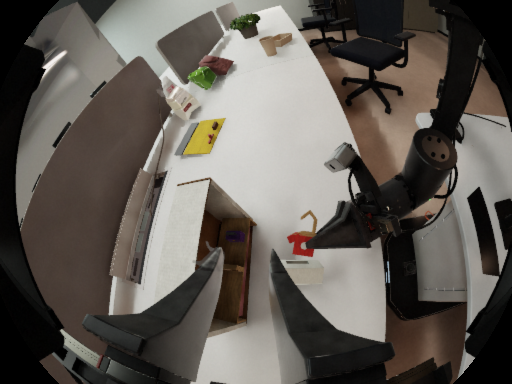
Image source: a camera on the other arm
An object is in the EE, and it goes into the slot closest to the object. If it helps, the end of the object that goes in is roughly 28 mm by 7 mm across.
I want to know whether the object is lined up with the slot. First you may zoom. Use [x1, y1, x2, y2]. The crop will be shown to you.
[240, 170, 340, 270]
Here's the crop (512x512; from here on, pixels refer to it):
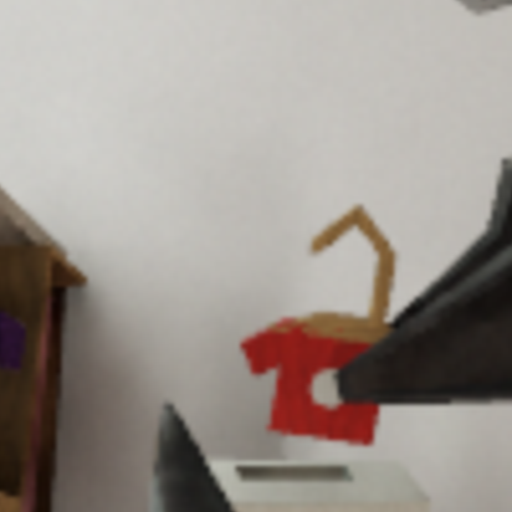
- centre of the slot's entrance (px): (294, 472)
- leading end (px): (320, 435)
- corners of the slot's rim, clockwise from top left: (235, 465), (345, 465), (354, 479), (239, 479)
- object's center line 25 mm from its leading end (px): (336, 345)
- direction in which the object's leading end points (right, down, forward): [-0.13, 0.99, 0.00]
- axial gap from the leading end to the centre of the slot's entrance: 1.4 cm
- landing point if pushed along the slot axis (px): (315, 483)
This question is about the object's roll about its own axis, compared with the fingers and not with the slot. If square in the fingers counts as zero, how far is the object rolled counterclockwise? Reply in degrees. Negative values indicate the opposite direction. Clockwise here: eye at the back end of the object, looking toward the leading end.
-1
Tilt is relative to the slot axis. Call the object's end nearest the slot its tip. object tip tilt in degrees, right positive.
-5
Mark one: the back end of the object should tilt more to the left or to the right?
left
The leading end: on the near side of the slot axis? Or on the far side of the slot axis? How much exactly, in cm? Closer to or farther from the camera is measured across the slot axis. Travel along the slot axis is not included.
Can't tell exactly from this view: probably between 1.2 cm to the near side and 0.5 cm to the far side. I'd look again from closer, or from another side.
